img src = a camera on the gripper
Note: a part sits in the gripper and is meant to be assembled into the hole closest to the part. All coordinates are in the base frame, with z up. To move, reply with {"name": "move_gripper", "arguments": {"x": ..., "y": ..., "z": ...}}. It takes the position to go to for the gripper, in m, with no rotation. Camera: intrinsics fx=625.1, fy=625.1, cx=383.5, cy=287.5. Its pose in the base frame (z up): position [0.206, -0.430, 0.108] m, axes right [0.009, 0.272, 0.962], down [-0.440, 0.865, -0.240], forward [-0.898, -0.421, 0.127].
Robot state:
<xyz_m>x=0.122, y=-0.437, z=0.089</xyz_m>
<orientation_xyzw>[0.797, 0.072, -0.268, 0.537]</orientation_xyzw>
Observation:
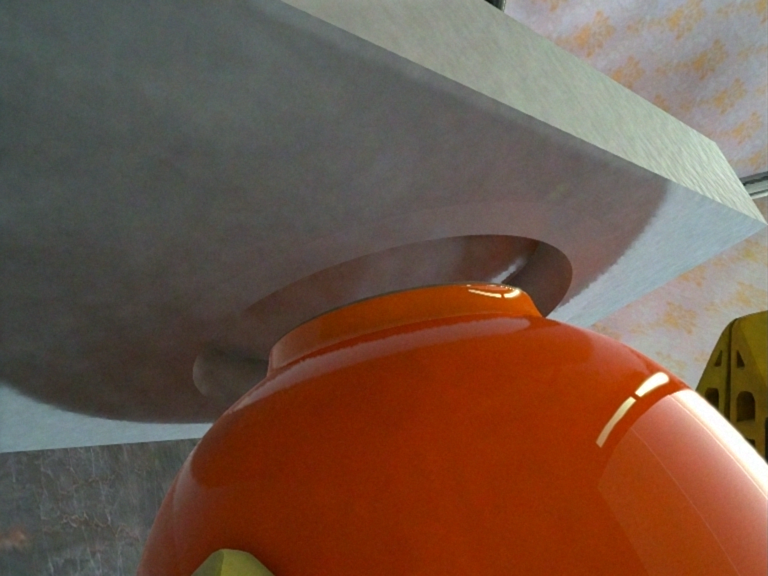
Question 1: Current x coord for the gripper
0.122
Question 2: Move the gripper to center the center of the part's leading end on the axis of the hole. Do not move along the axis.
{"name": "move_gripper", "arguments": {"x": 0.110, "y": -0.437, "z": 0.088}}
